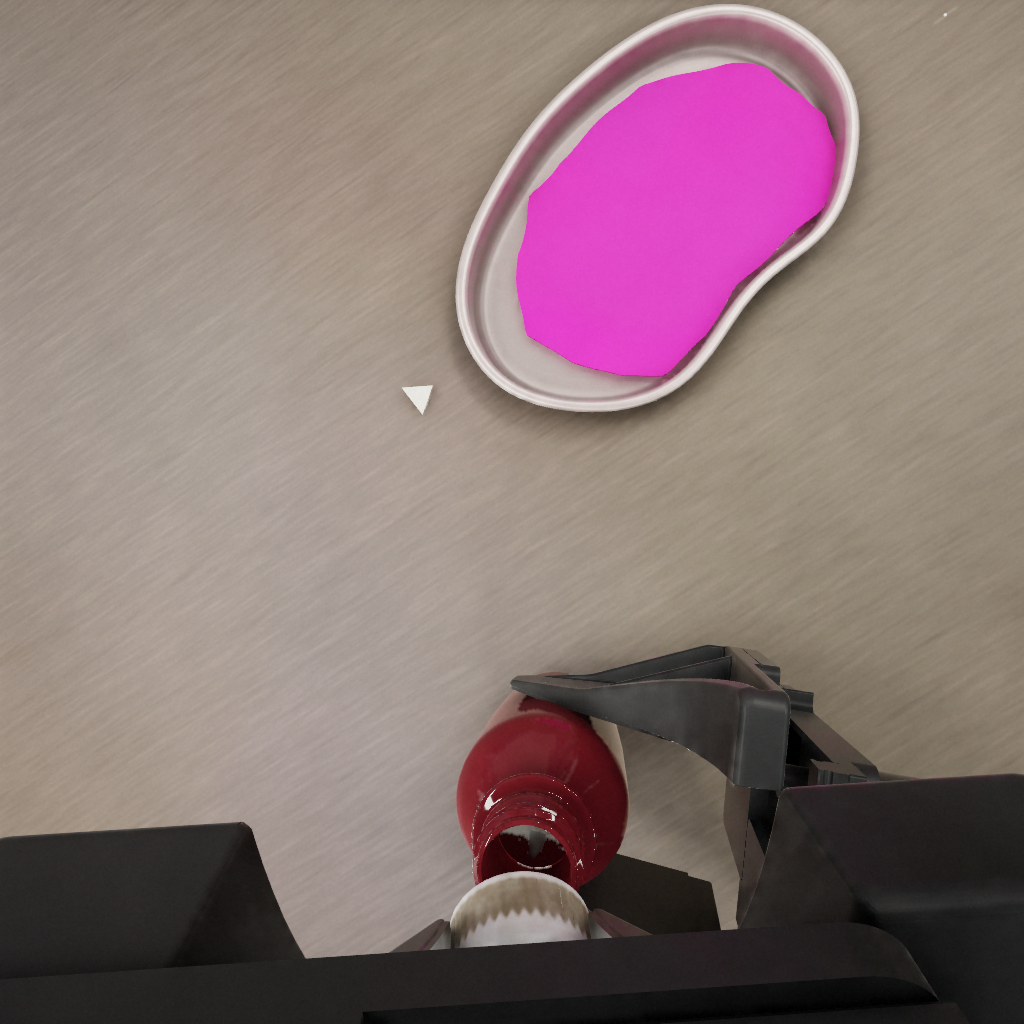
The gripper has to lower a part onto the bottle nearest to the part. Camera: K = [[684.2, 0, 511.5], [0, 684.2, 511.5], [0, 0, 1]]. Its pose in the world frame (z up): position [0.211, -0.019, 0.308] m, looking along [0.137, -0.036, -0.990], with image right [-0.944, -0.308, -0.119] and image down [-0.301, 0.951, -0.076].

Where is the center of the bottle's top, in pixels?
(526, 871)
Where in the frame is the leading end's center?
(520, 929)
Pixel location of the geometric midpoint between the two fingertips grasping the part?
(514, 934)
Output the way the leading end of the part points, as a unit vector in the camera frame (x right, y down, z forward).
[-0.06, -0.25, 0.97]
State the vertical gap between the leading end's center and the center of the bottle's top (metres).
0.017 m
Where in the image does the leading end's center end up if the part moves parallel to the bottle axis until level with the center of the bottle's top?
(527, 891)
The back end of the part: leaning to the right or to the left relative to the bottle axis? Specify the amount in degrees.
right, 14 degrees
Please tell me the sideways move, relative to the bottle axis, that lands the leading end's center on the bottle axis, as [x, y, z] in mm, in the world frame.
[1.8, -4.1, 0.0]
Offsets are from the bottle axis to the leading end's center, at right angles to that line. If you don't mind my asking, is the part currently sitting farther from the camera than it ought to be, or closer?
farther
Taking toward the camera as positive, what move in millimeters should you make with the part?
4 mm
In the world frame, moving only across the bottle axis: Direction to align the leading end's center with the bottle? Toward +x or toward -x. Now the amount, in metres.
+x, 0.002 m
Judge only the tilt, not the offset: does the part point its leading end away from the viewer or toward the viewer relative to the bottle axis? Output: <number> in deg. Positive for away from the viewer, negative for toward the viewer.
-17
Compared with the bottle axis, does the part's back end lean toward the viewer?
no
